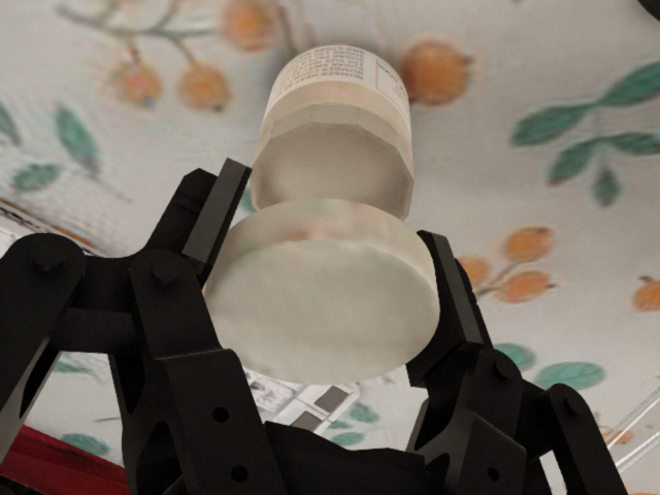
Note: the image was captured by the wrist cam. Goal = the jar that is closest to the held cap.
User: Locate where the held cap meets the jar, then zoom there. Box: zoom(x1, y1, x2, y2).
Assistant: zoom(140, 30, 540, 430)
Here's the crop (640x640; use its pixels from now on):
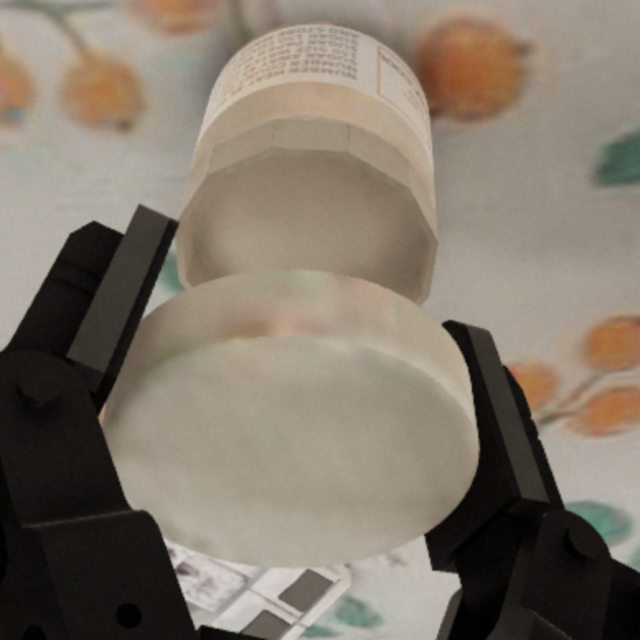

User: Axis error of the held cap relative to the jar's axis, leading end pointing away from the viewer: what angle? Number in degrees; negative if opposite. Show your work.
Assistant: Leading end at (290,404)
10 mm back along its center line: (289,455)
If it were straight, that would be at (285,454)
The difference has a component of 0.9 px away from the viewer
At about 4.35 px/mm, that's 0.9 / 4.35 = 0.2 mm
Its back end leans asin(0.2 / 10) = 1° that way, so its leading end points toward the viewer
Final answer: -1

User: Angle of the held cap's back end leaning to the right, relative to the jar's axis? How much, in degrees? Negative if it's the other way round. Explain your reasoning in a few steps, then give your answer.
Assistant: Leading end at (290,404)
10 mm back along its center line: (289,455)
If it were straight, that would be at (285,454)
The difference has a component of 4.3 px to the right
At about 6.84 px/mm, that's 4.3 / 6.84 = 0.6 mm
Its back end leans asin(0.6 / 10) = 3° that way, so its leading end points to the left
Final answer: +3
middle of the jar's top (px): (304,262)
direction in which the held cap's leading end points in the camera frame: [0.00, -0.71, 0.70]
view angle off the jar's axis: 39°
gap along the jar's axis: 36.1 mm
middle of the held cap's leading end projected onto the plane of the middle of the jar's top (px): (305,259)
